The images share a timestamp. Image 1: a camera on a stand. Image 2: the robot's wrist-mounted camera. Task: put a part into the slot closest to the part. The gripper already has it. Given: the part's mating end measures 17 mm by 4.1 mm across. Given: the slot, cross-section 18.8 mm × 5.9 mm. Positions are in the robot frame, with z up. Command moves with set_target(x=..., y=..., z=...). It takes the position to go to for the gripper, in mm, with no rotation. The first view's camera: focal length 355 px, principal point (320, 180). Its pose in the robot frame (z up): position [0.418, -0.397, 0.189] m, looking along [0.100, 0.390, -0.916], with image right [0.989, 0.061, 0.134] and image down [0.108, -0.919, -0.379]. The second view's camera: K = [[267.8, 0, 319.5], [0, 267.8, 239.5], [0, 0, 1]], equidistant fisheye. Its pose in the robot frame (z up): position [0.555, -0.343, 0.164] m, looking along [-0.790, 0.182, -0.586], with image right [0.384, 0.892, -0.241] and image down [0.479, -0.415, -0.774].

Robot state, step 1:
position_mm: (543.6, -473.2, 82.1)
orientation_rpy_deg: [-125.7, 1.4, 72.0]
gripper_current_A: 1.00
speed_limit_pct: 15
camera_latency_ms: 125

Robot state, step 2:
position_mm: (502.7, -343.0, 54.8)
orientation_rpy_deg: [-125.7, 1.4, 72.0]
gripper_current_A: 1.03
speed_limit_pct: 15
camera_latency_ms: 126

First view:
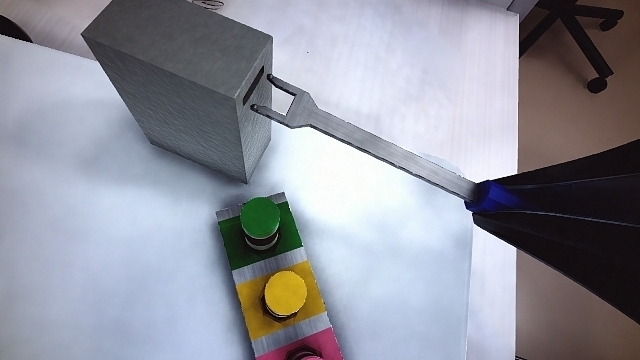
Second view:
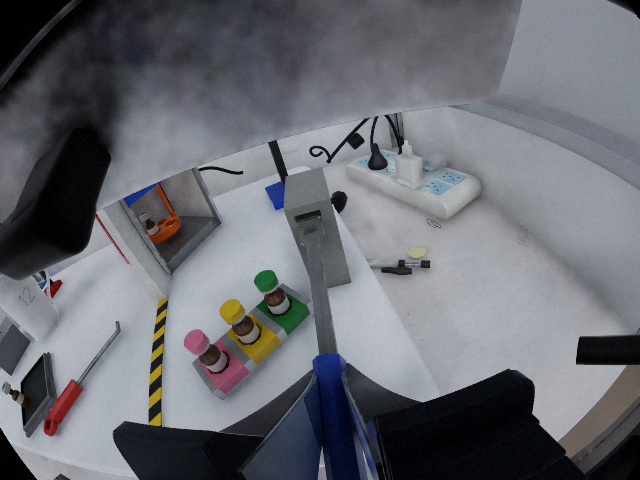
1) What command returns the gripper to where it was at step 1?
set_target(x=543.6, y=-473.2, z=82.1)

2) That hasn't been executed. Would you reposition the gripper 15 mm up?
set_target(x=502.7, y=-343.0, z=69.8)
